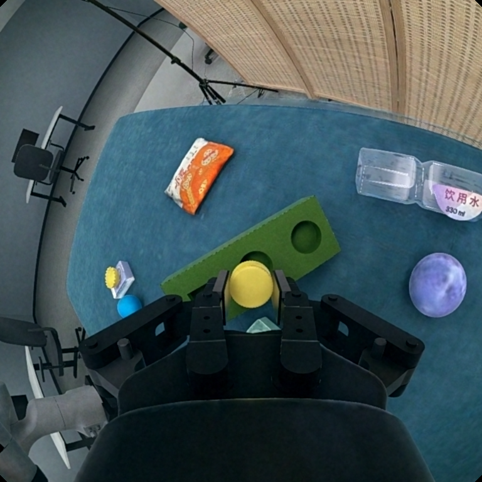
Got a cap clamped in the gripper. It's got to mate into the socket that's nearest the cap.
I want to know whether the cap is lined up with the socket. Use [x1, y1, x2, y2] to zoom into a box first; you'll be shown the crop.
[190, 220, 290, 320]
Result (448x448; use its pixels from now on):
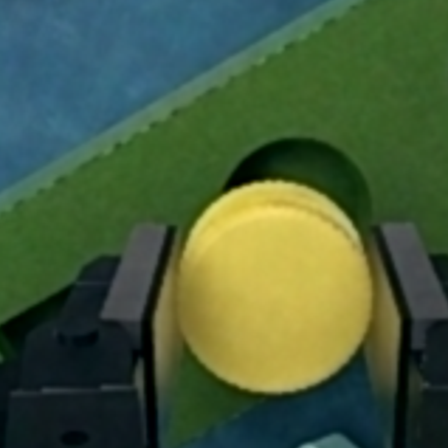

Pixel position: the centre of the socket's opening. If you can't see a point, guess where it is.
[296, 214]

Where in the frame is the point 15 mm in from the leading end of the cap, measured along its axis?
[274, 294]

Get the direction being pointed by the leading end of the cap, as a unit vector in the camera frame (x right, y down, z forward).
[0.04, -0.07, 1.00]

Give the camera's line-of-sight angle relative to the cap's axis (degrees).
14°

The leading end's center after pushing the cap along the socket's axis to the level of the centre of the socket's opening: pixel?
[247, 227]

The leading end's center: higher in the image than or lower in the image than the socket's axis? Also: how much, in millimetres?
Lower, 2 mm

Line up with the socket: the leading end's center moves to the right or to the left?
Right

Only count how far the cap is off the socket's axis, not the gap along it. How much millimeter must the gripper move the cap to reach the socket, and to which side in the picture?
10 mm to the right

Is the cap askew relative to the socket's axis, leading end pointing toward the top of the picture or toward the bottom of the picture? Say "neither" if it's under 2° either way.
neither

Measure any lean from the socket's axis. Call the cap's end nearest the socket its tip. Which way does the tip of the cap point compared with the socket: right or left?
Right

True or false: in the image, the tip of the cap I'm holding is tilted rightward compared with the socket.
True

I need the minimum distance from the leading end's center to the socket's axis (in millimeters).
10 mm
